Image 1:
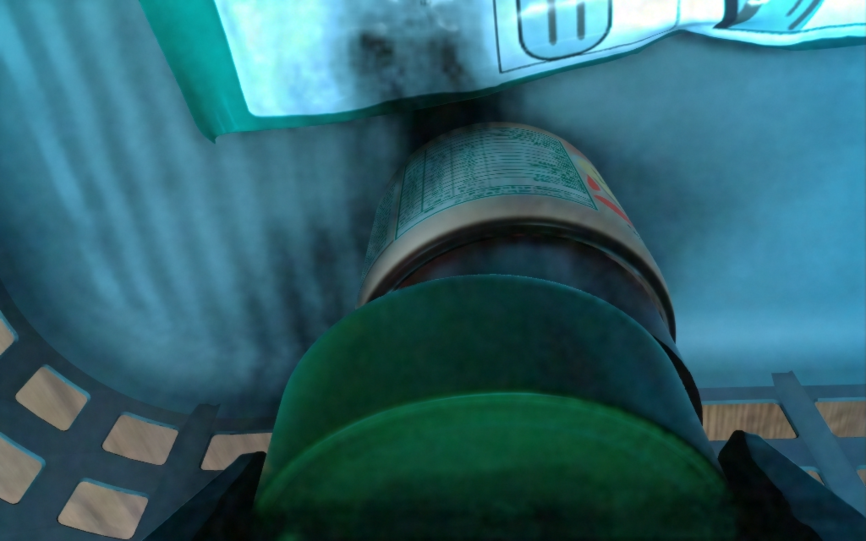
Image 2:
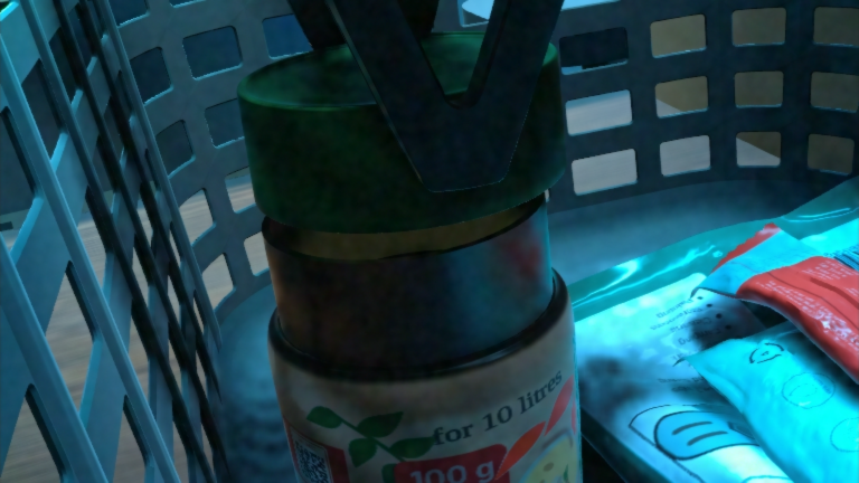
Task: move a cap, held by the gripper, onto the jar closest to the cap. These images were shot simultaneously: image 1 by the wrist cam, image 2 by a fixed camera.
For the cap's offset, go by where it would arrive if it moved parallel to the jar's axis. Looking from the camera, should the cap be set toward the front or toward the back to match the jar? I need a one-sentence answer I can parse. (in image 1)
It should be set toward the back.
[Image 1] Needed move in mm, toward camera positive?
-4.5 mm
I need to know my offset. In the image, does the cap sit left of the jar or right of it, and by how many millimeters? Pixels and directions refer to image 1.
Left of it, 7.9 mm
